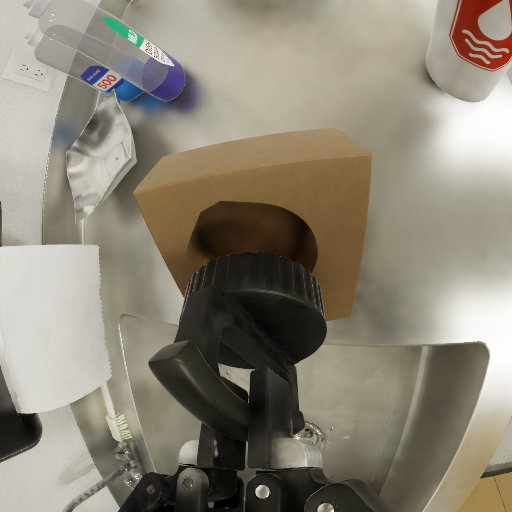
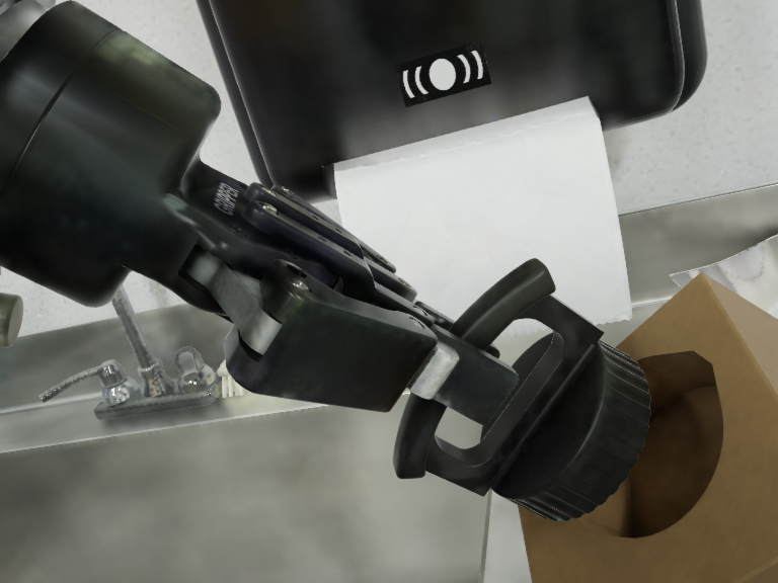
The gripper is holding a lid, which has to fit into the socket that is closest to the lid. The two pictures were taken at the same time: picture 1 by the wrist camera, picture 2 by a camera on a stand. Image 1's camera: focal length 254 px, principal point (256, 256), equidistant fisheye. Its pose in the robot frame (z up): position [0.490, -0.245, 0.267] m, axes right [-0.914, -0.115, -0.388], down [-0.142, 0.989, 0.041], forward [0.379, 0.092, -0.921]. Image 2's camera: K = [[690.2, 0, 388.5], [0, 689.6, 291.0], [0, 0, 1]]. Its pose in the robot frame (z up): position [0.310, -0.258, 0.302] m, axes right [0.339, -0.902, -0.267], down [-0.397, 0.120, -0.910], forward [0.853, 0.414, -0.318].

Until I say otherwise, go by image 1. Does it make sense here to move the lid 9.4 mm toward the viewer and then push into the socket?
Not yet. Swing the lid's tail end 4° to the right, pivoting on its leading end. Then make that move, and guide it straight in.
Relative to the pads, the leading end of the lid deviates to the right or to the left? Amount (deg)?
1° right
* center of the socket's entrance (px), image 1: (253, 261)
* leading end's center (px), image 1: (253, 303)
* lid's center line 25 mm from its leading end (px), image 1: (251, 346)
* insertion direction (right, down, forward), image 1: [-0.03, -0.65, 0.76]
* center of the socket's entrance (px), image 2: (640, 442)
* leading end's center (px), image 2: (579, 432)
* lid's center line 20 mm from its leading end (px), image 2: (539, 410)
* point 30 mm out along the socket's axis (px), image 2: (581, 414)
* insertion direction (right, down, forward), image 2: [0.84, 0.42, 0.34]
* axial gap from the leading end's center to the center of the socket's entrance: 21.9 mm
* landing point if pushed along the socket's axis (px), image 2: (621, 452)
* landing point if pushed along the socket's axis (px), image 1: (252, 273)
